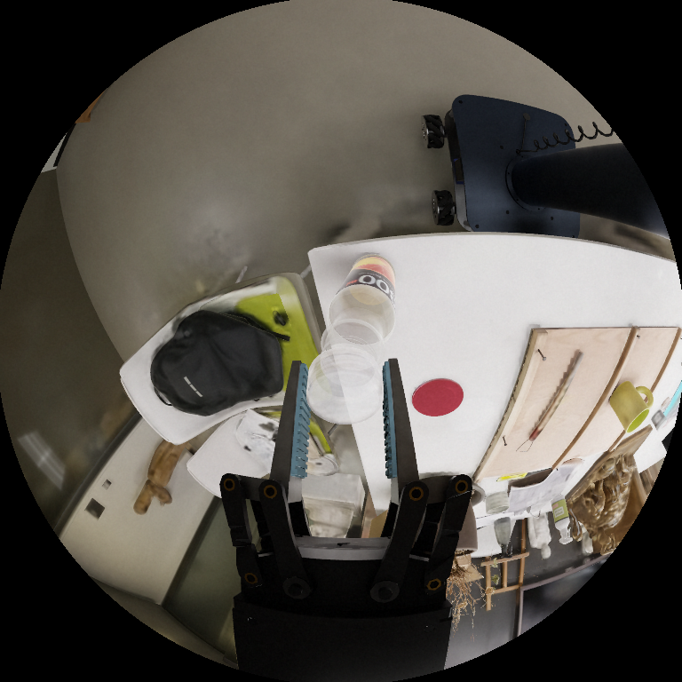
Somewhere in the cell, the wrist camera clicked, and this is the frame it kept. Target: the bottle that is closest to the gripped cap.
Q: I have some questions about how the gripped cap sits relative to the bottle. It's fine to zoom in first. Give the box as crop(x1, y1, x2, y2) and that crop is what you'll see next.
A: crop(290, 320, 390, 420)
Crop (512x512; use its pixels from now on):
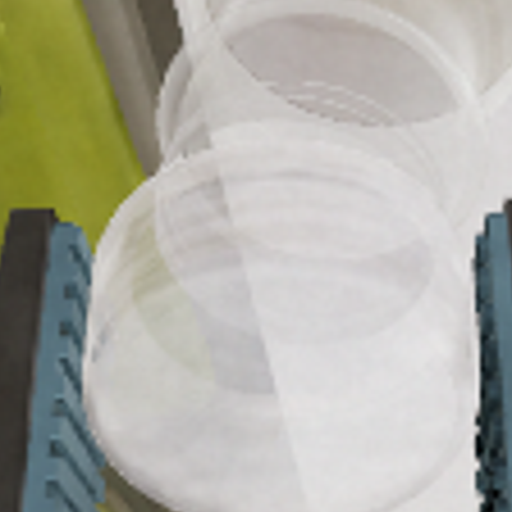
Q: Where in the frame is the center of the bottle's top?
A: (297, 223)
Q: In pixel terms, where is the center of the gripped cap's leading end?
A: (282, 289)
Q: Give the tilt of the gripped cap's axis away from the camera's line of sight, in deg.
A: 40
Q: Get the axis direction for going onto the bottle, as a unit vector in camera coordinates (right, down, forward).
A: [0.21, -0.53, 0.82]
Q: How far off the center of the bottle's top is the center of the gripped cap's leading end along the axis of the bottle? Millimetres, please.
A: 5.8 mm
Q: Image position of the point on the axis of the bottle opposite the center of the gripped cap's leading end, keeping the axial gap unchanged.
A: (287, 255)
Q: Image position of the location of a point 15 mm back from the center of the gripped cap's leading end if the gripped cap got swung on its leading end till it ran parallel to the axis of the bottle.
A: (254, 382)
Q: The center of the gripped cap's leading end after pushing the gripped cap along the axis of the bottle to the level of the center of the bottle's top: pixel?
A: (292, 257)
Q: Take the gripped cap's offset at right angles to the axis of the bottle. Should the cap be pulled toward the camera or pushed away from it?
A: pulled
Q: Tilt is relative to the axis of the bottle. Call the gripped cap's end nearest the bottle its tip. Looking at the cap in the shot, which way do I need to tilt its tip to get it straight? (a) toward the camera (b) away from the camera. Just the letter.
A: a
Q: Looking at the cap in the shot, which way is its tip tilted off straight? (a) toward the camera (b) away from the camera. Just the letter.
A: b
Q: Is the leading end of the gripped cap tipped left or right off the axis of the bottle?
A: Left
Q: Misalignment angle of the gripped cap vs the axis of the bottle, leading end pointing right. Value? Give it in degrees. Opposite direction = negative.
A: -10
